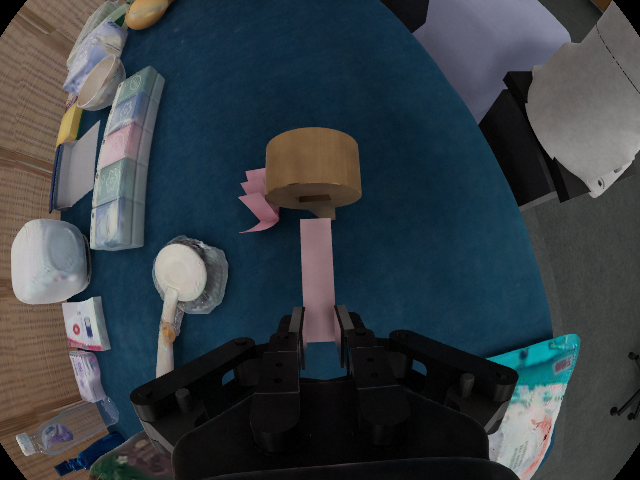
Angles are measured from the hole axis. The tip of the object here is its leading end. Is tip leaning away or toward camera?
away

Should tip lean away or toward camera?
toward

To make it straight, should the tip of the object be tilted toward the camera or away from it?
The tip should be tilted 4° toward the camera.

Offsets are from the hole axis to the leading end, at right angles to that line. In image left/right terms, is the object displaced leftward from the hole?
No

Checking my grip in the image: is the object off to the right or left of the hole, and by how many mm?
Right, 1.0 mm

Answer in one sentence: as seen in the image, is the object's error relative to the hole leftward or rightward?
Its error is rightward.
